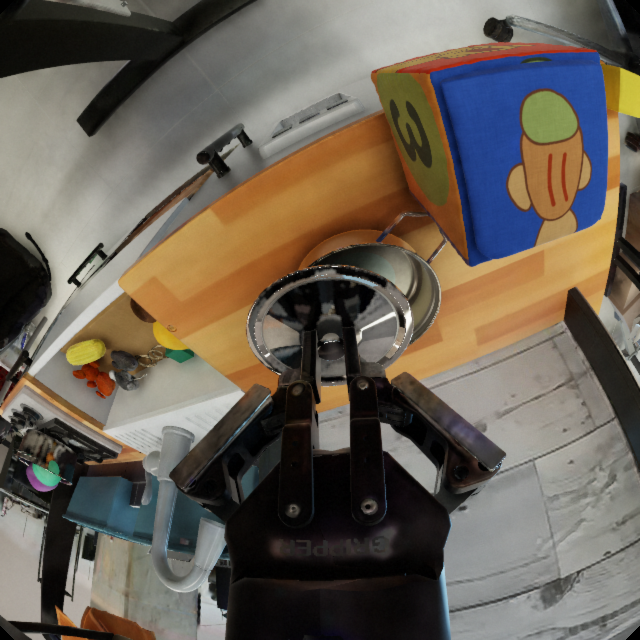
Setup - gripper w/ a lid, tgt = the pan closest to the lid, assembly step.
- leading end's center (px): [330, 334]
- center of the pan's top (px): [365, 312]
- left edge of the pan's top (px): [287, 324]
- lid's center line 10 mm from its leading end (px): [331, 346]
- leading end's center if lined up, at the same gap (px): [369, 329]
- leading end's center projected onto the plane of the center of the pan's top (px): [329, 316]
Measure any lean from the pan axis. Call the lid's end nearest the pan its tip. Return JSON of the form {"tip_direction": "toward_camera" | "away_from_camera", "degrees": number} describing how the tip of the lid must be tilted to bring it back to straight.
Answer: {"tip_direction": "toward_camera", "degrees": 2}
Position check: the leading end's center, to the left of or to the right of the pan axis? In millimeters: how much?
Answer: 23 mm left
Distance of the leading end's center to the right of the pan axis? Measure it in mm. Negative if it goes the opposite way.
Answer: -23
